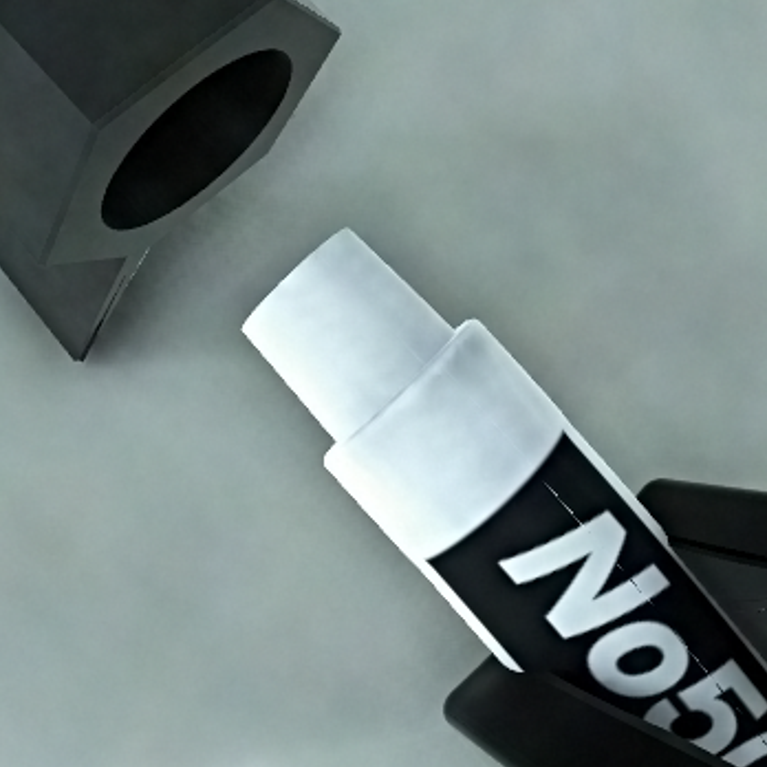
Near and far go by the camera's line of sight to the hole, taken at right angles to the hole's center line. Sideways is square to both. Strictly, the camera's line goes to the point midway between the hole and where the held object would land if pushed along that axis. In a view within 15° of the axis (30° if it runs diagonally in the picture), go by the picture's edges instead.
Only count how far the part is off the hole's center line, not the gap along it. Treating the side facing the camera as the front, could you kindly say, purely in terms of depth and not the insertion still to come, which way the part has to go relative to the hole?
Toward the back
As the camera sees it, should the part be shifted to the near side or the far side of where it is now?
the far side
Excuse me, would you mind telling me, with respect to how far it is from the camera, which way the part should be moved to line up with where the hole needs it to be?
Farther from the camera
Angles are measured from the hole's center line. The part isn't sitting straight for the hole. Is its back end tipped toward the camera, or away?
Away
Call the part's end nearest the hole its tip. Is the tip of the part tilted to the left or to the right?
The tip is tilted to the left.
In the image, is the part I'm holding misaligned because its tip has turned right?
No
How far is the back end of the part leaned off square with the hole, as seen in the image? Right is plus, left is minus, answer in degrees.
2°
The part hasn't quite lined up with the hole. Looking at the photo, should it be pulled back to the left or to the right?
It should be pulled back to the right.
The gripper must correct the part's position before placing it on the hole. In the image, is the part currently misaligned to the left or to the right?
To the left
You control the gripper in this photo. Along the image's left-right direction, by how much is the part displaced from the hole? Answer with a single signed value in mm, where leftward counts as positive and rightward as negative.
+2 mm
